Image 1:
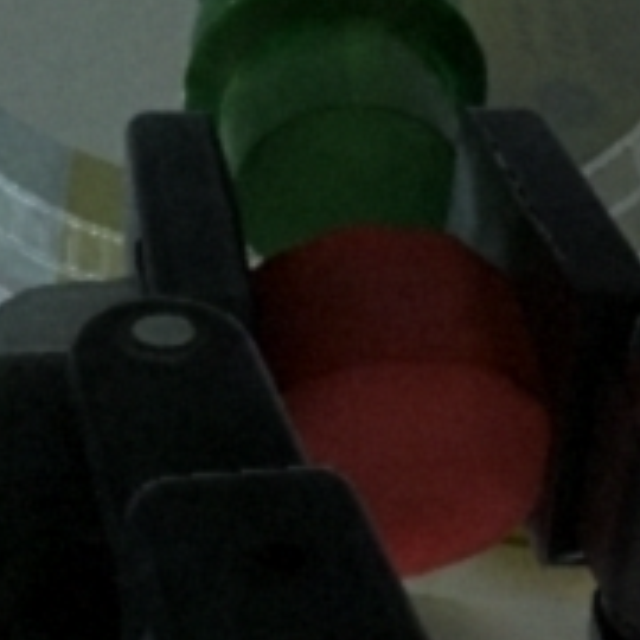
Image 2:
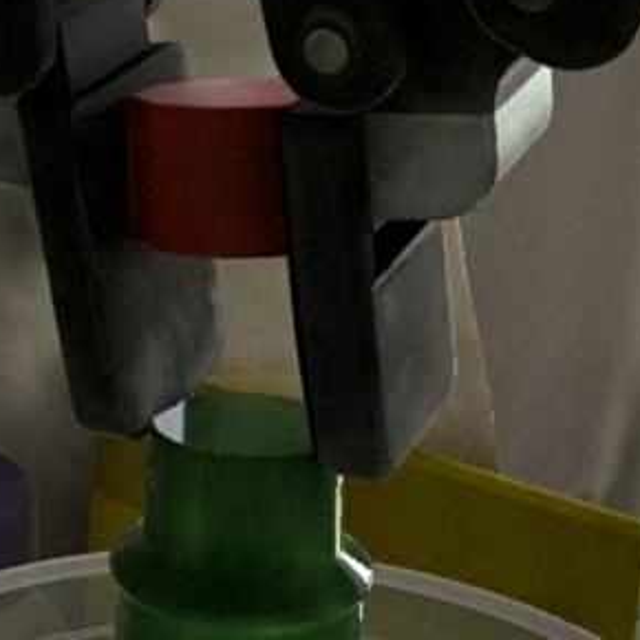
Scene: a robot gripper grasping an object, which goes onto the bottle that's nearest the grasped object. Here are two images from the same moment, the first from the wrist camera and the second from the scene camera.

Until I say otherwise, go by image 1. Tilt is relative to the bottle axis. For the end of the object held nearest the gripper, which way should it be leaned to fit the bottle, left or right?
left
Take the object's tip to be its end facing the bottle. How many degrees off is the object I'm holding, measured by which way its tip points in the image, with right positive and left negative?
-5°
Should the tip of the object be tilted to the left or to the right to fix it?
The tip should be tilted to the right.
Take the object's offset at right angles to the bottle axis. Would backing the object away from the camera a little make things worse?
No
